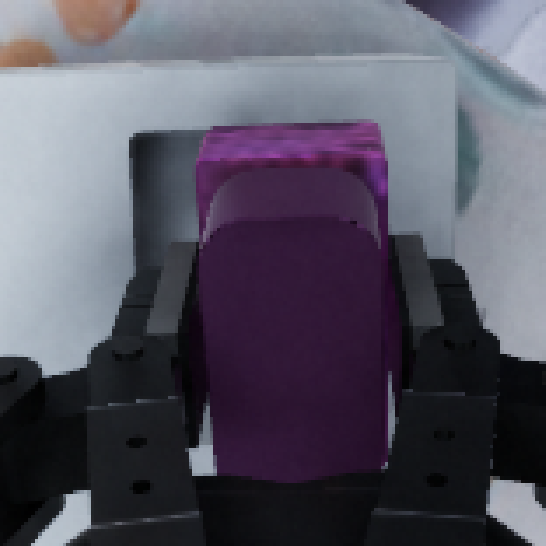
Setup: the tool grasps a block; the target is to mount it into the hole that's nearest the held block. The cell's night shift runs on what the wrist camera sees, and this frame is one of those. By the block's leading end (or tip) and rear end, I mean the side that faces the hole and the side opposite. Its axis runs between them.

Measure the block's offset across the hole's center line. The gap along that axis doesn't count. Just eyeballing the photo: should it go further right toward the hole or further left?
It should go further left.
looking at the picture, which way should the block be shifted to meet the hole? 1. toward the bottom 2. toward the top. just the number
1
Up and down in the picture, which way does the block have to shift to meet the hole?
Down
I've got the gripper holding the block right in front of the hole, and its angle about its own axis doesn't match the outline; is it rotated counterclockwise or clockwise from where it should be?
It's rotated 3° counterclockwise from where it should be.
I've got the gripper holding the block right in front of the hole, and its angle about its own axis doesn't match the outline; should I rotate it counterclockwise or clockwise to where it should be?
Rotate it 3° clockwise.
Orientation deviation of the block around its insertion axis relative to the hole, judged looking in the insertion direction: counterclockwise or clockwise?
counterclockwise
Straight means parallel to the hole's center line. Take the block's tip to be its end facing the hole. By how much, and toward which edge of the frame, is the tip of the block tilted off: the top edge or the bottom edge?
12° toward the top edge
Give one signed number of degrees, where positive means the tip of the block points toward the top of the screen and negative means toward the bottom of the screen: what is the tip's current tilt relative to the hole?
12
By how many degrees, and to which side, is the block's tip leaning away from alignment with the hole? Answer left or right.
13 degrees, right
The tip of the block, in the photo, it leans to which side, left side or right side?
right
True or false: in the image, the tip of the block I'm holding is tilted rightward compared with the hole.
True
